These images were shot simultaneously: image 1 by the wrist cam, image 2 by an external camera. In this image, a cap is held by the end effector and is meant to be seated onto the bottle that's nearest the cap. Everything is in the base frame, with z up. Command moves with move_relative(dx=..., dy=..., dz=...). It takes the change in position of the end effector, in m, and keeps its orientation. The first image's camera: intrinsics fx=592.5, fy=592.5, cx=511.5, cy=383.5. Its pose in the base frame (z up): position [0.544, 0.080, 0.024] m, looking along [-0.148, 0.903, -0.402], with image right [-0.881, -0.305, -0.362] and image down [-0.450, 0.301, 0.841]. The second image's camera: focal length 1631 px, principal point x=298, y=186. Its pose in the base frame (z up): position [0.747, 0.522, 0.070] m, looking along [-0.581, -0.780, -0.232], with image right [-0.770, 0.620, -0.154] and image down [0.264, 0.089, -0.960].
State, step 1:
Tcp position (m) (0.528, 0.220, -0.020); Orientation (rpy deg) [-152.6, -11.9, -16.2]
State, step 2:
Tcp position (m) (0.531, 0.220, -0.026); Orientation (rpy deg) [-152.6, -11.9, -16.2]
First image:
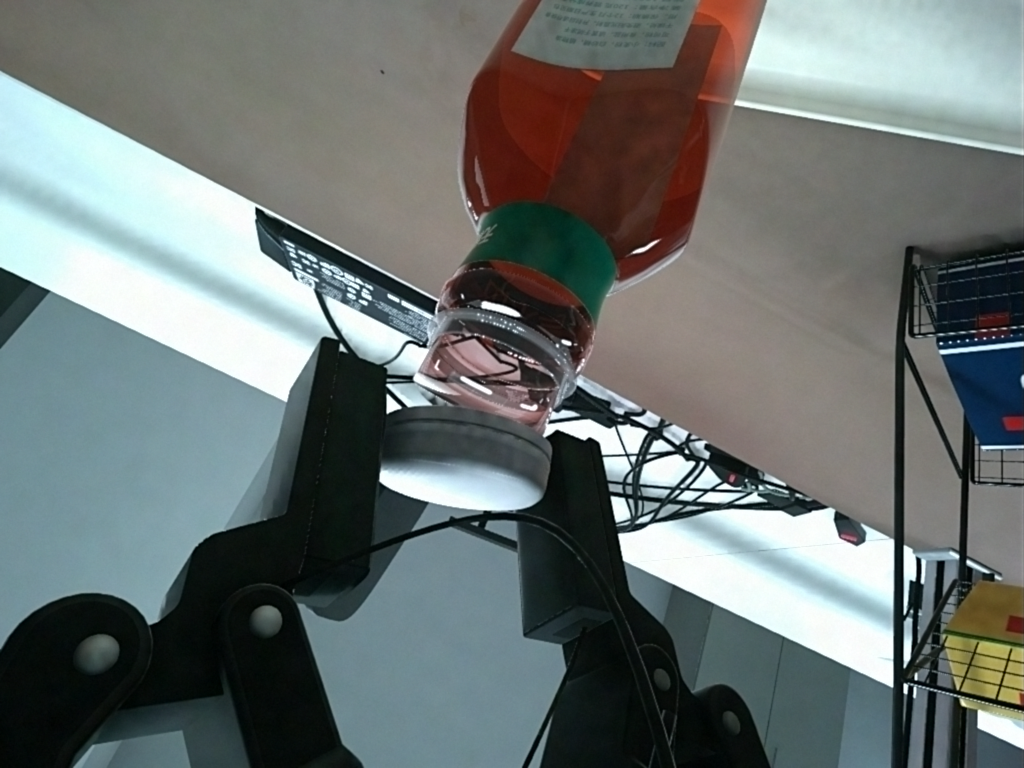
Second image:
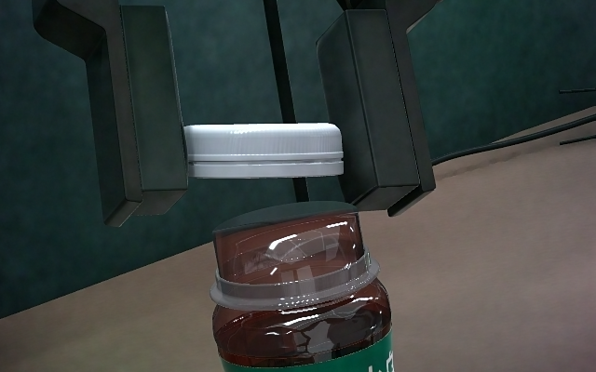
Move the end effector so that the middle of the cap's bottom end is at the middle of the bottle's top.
move_relative(dx=0.000, dy=0.007, dz=-0.011)
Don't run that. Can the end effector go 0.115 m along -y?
move_relative(dx=0.000, dy=-0.115, dz=0.000)
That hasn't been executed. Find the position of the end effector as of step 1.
(0.528, 0.220, -0.020)
